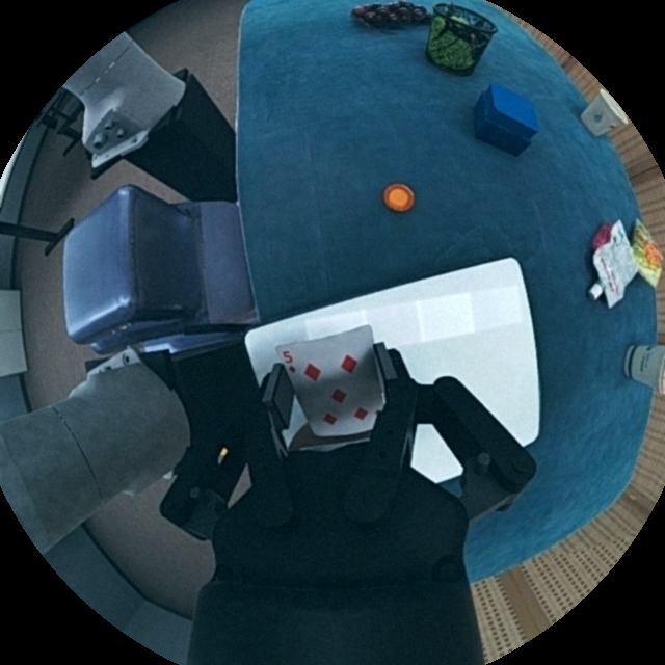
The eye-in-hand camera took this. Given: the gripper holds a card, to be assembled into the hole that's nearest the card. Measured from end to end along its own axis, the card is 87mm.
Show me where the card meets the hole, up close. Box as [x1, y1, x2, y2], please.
[250, 300, 440, 490]
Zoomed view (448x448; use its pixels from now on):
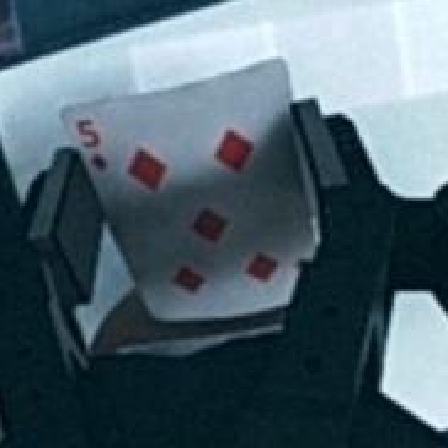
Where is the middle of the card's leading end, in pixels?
(237, 312)
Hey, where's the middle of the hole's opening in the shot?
(220, 346)
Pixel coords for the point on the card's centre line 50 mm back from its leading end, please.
(204, 202)
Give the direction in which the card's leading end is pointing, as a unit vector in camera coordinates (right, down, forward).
[0.22, 0.84, 0.49]
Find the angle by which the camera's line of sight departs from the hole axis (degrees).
39°
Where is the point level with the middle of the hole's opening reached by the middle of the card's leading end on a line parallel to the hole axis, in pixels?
(242, 326)
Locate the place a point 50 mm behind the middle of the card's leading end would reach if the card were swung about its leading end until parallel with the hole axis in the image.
(203, 194)
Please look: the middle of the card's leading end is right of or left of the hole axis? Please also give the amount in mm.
Right, 8.7 mm
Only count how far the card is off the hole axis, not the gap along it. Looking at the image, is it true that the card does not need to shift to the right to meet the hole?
Yes
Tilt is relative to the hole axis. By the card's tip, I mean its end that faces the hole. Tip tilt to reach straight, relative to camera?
4° toward the camera.
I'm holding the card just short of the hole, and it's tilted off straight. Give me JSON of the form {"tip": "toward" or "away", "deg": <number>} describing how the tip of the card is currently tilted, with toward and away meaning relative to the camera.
{"tip": "away", "deg": 4}
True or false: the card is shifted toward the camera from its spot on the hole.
False
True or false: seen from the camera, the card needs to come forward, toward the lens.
True
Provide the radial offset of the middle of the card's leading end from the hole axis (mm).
10.3 mm
